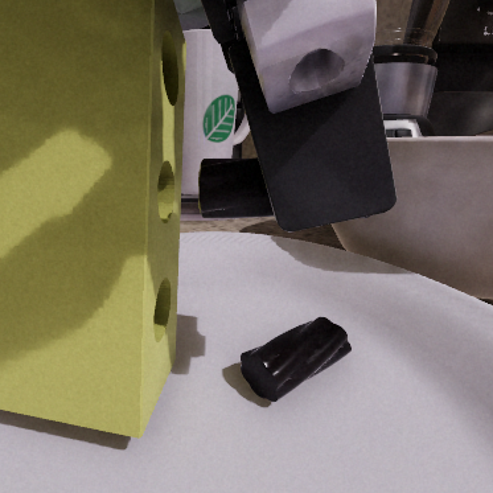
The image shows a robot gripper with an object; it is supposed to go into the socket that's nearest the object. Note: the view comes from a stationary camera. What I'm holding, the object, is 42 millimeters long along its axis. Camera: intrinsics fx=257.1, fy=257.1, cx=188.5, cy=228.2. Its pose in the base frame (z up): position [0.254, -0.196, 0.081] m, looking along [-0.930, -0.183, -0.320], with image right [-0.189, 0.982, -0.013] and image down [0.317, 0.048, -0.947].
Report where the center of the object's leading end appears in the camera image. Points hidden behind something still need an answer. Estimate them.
(199, 189)
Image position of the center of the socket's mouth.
(167, 193)
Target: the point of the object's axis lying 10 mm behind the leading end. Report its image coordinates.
(235, 188)
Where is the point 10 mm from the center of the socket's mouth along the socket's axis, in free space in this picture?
(200, 193)
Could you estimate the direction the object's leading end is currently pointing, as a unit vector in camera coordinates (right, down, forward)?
[-0.97, -0.01, 0.24]
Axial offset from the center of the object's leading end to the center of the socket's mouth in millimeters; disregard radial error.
9.7 mm
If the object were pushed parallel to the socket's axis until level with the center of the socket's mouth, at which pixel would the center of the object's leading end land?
(165, 188)
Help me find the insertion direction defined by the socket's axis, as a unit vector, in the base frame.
[0.00, -1.00, 0.00]
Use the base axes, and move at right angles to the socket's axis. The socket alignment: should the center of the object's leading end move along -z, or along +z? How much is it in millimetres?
1.5 mm -z
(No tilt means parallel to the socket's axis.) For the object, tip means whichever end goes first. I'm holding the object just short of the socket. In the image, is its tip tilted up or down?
Down
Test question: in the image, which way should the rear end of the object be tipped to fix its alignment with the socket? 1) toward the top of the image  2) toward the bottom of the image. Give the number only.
2
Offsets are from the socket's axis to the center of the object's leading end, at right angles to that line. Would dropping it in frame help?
Yes
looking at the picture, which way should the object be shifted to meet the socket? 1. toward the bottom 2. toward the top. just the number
1
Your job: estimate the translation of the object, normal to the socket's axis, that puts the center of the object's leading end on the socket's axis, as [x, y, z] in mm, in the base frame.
[-1.0, 0.0, -1.5]
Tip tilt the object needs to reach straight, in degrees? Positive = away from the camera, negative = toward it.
-3°
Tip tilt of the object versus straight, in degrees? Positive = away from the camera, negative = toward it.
+3°
